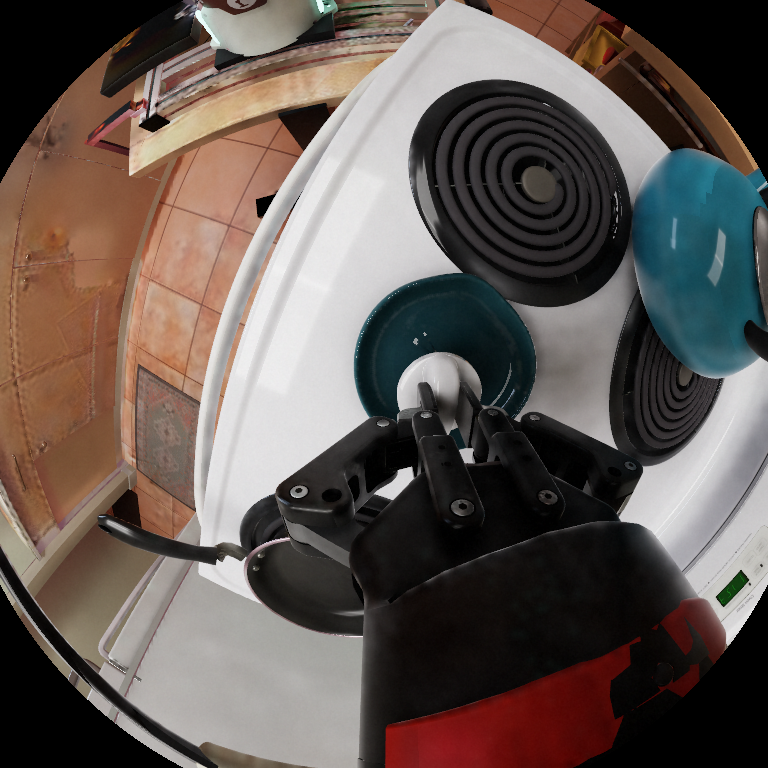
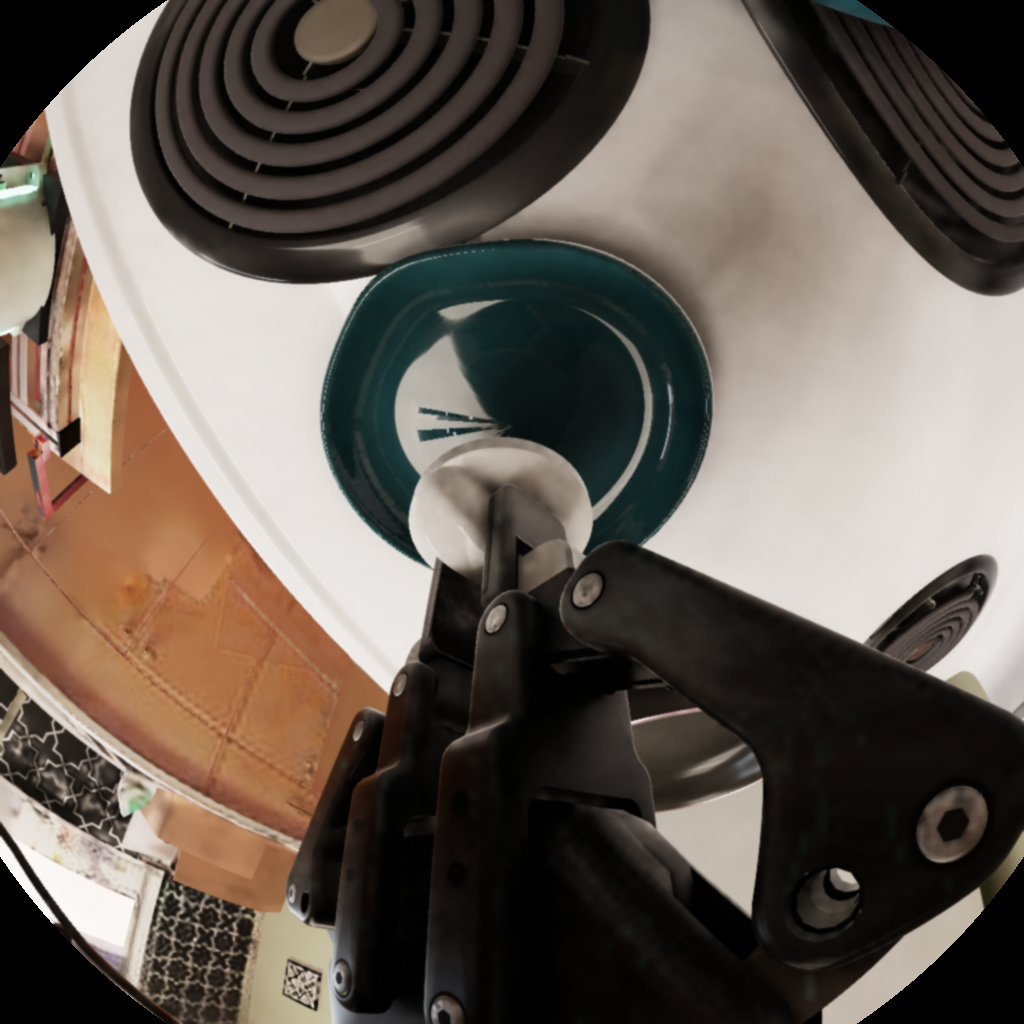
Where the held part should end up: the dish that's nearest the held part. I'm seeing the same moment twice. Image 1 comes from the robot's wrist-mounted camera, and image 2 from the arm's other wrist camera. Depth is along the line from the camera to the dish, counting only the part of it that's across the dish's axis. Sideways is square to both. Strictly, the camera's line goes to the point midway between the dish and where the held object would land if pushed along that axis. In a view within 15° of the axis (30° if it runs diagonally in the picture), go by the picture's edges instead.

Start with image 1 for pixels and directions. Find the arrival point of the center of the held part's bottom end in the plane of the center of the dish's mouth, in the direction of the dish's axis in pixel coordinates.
x=434, y=380
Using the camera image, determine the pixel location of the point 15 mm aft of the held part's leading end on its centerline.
x=443, y=403
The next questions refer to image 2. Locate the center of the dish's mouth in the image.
x=513, y=444
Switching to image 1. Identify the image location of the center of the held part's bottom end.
x=438, y=392
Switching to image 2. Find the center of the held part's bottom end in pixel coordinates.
x=500, y=517
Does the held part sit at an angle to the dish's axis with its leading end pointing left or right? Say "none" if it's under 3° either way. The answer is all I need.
left
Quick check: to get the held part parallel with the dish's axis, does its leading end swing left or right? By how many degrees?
right, 4°
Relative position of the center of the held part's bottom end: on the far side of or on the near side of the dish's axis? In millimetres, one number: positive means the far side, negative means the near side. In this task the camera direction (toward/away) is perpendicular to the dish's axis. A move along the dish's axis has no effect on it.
+12.3
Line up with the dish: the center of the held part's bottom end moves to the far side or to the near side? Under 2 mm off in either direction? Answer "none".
near side
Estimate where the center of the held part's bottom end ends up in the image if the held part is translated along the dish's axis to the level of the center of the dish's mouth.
x=504, y=477
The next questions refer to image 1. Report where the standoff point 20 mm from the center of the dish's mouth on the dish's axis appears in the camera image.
x=456, y=382
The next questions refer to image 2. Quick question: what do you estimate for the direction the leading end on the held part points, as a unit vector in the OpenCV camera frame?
[-0.03, -0.60, 0.80]
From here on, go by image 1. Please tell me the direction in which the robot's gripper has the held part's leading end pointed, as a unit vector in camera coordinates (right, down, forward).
[-0.01, -0.39, 0.92]
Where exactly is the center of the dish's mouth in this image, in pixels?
x=450, y=372
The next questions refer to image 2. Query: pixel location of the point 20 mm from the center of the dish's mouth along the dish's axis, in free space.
x=510, y=478
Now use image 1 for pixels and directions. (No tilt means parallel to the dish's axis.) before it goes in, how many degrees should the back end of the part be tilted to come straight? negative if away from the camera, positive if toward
+4°
